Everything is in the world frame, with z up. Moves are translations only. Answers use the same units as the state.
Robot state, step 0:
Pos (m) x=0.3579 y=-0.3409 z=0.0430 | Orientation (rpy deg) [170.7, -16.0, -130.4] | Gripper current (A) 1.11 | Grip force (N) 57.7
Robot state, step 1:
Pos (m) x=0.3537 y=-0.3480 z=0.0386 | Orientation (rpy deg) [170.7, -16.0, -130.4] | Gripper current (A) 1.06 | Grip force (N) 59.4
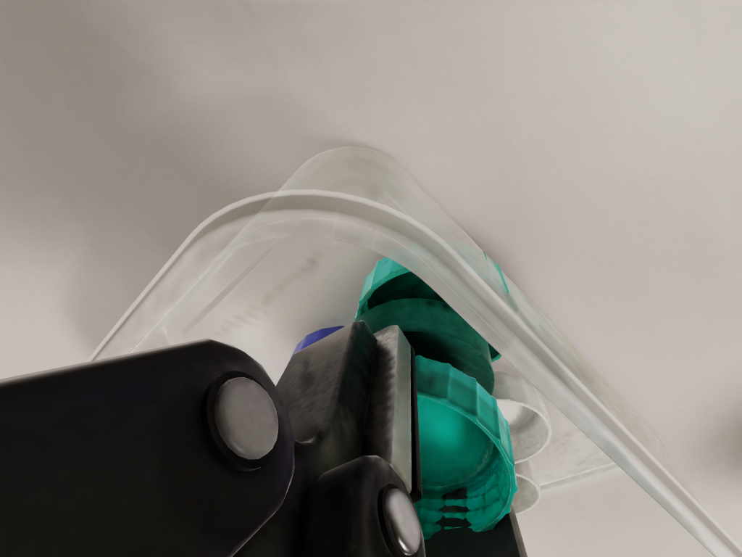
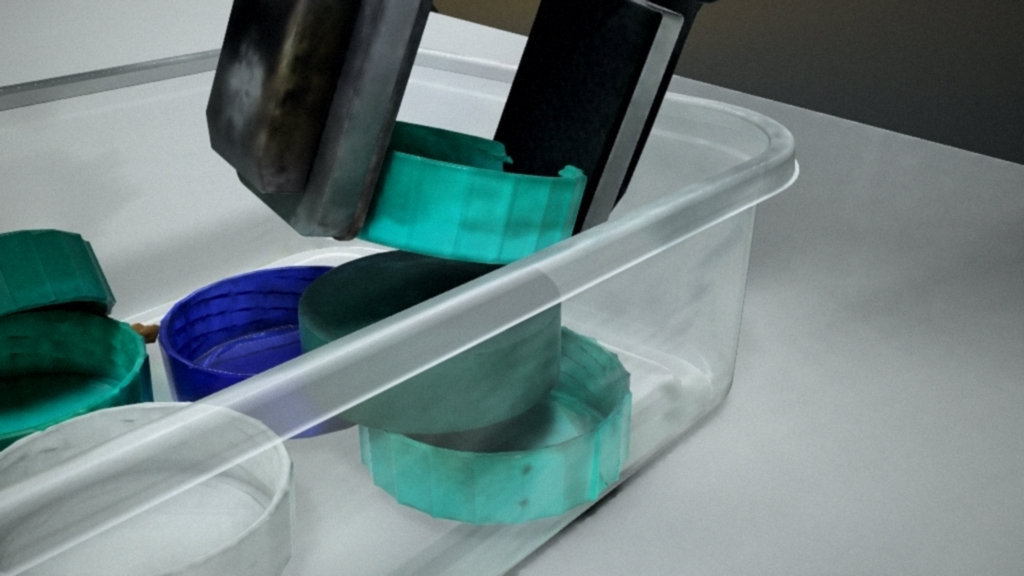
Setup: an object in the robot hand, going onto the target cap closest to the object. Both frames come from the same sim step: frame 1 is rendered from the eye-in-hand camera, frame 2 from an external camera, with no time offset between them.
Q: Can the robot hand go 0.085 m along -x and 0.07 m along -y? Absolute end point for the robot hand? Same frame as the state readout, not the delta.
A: x=0.2687 y=-0.4180 z=0.0386
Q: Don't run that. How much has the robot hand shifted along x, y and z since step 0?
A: x=-0.0042 y=-0.0071 z=-0.0044
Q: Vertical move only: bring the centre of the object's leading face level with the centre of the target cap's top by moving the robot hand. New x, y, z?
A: x=0.3537 y=-0.3480 z=0.0279
